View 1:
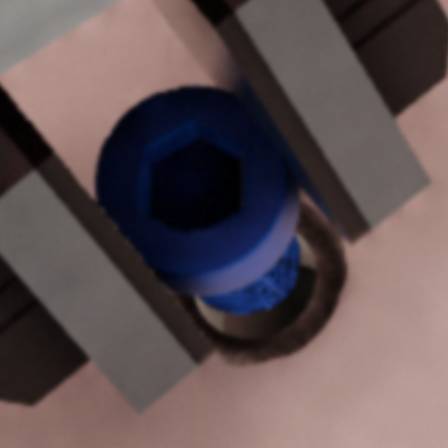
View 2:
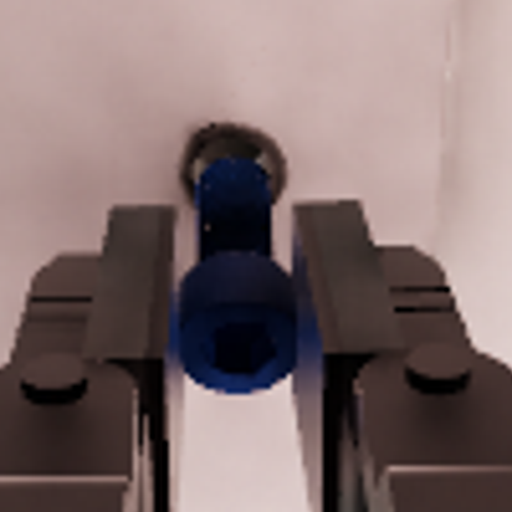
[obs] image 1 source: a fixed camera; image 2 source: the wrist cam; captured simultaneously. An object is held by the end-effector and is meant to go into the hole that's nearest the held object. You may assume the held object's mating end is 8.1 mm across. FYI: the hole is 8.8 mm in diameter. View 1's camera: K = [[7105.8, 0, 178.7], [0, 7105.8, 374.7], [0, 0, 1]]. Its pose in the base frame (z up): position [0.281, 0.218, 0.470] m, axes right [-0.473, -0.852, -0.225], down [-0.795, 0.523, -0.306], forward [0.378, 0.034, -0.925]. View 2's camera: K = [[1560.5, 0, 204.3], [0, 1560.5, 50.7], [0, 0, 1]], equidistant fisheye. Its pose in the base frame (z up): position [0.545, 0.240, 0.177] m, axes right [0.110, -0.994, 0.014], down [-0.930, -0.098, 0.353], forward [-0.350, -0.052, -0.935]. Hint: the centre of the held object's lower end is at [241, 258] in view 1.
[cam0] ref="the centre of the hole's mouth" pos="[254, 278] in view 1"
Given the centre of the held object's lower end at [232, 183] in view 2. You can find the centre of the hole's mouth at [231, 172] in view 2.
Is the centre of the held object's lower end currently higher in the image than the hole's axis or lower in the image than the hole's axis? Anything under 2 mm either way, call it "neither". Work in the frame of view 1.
neither
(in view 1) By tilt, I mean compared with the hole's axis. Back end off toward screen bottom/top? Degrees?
Toward screen bottom, 9°
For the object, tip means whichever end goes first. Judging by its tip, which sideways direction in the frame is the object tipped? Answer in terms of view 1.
Left
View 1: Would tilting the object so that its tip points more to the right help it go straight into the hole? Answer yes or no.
yes
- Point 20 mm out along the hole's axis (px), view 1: [190, 182]
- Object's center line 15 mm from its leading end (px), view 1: [215, 217]
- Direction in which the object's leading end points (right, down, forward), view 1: [0.13, 0.17, 0.98]
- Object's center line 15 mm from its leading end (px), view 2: [235, 267]
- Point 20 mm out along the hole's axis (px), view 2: [237, 255]
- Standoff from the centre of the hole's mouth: 3.5 mm
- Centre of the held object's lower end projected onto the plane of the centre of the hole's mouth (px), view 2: [231, 170]
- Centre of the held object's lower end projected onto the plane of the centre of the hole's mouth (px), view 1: [252, 274]
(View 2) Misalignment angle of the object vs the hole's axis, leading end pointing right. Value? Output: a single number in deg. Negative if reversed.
1
